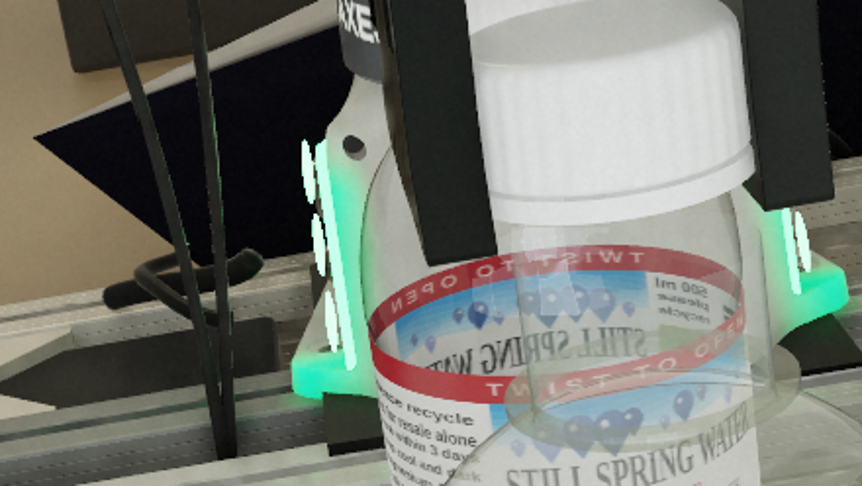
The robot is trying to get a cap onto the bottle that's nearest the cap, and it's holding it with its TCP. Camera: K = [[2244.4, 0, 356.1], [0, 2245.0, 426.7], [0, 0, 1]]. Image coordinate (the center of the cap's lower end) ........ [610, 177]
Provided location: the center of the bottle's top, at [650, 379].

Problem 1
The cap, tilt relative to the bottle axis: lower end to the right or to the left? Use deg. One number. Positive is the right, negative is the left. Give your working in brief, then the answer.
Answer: Lower end at [610, 177]
10 mm back along its center line: [598, 76]
If it were straight, that would be at [599, 76]
The difference has a component of 0.9 px to the left
At about 10.61 px/mm, that's 0.9 / 10.61 = 0.1 mm
Its tail end leans asin(0.1 / 10) = 1° that way, so its lower end points to the right
Final answer: 1
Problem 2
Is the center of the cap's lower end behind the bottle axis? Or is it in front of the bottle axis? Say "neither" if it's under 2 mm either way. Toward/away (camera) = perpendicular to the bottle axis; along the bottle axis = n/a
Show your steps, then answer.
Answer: Lower end at [610, 177], bottle at [650, 379]
Gap along the axis ≈ 21.5 mm
Pushed straight on, it lands at [632, 383]
Its miss has a component of 2.4 px toward the viewer
Scale that way ≈ 3.65 px/mm
Offset = 2.4 / 3.65 = 0.7 mm
Final answer: neither
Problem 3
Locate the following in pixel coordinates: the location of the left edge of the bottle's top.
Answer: [502, 395]
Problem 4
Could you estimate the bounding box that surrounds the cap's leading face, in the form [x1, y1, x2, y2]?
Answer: [465, 134, 757, 225]
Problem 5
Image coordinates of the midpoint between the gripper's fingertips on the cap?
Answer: [610, 203]
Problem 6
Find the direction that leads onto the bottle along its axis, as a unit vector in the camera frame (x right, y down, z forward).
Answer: [0.15, 0.92, 0.37]
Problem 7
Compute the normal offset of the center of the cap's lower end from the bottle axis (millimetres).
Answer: 1.9 mm
